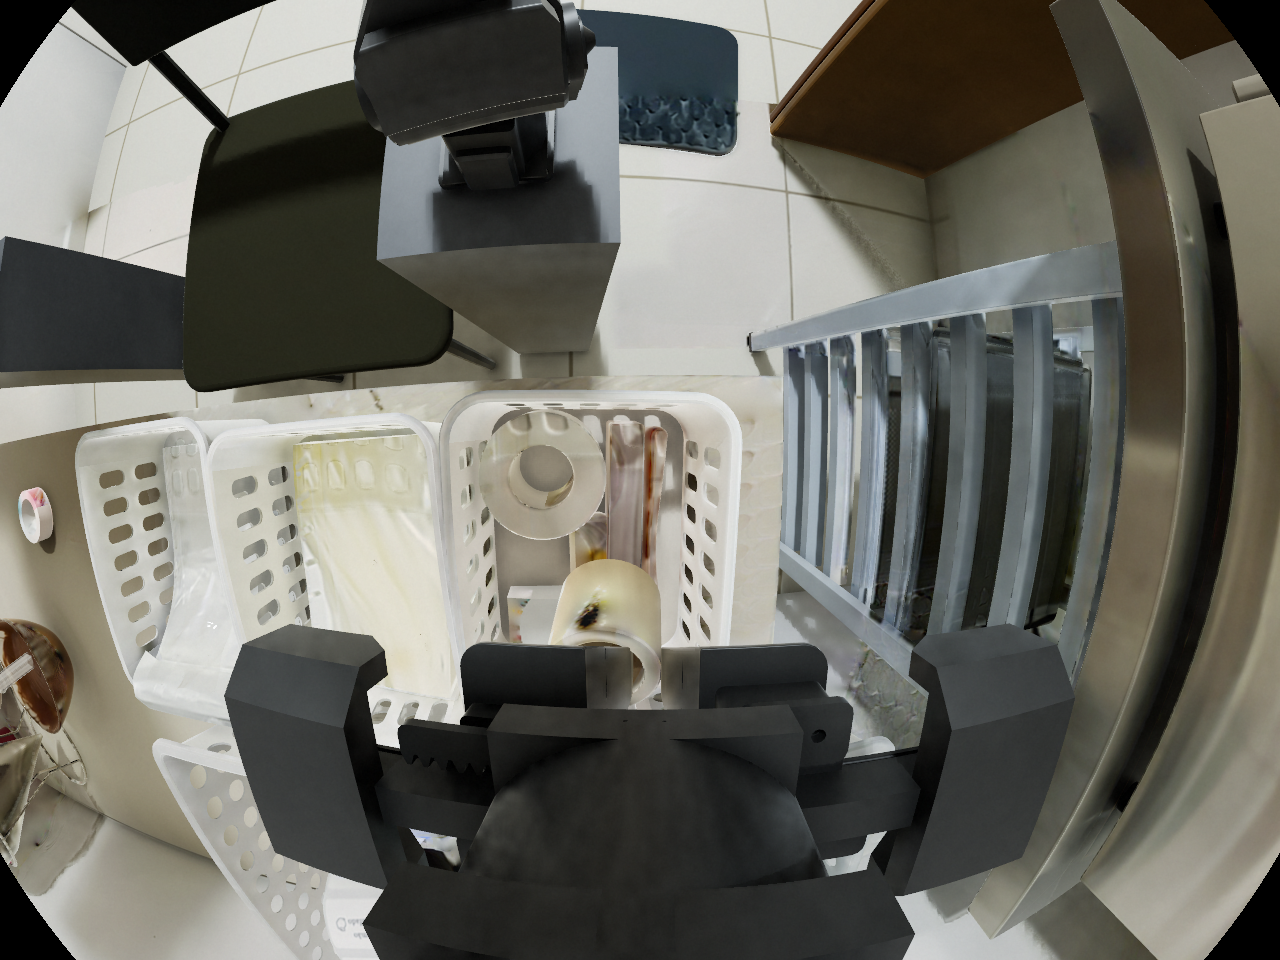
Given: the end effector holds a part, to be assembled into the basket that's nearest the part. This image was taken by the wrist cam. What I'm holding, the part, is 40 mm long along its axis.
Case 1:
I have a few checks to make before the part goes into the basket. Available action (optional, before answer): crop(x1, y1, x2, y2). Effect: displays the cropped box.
crop(340, 270, 990, 920)
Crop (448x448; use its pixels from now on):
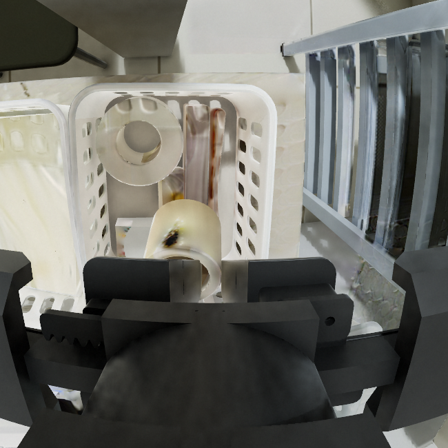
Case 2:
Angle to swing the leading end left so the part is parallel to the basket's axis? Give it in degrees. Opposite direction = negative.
+9
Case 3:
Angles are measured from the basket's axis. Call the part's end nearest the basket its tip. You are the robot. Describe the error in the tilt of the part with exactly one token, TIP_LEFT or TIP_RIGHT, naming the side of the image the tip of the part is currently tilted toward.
TIP_RIGHT
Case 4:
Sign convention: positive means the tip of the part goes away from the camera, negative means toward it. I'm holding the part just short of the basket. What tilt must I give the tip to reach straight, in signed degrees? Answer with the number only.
14
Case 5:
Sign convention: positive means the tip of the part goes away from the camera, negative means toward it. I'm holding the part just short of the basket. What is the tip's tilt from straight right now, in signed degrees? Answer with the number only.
-14
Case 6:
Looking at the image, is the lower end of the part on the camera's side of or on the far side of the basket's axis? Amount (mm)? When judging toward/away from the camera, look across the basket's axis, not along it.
2.1 mm to the far side
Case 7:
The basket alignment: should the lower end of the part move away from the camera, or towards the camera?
Towards
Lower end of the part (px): (186, 227)
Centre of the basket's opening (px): (174, 219)
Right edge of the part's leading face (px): (221, 226)
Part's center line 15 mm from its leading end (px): (184, 244)
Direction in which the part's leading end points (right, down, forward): [0.02, -0.41, 0.91]
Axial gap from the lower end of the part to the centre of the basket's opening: 10.8 mm
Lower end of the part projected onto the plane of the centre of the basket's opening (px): (185, 220)
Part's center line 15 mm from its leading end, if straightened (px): (188, 238)
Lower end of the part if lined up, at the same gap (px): (174, 226)
